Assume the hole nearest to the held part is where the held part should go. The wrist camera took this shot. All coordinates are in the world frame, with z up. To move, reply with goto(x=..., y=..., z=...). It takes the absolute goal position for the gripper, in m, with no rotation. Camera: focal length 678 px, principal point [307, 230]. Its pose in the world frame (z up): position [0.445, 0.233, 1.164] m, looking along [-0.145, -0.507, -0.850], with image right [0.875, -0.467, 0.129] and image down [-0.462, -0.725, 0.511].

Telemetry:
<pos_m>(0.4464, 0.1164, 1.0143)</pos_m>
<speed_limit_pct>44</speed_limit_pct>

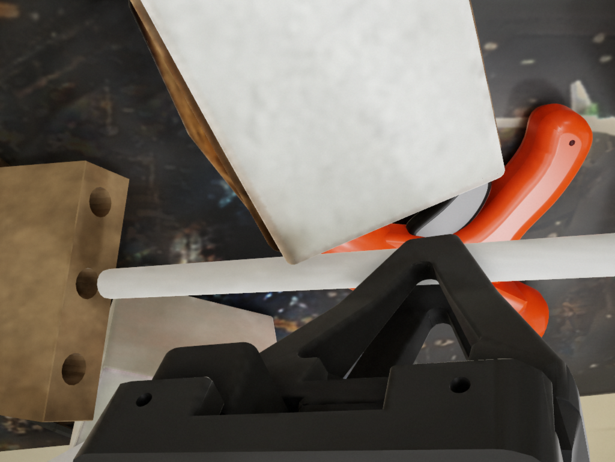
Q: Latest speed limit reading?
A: 44%

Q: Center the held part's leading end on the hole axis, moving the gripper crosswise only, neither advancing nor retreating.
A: goto(x=0.4464, y=0.1162, z=1.0142)
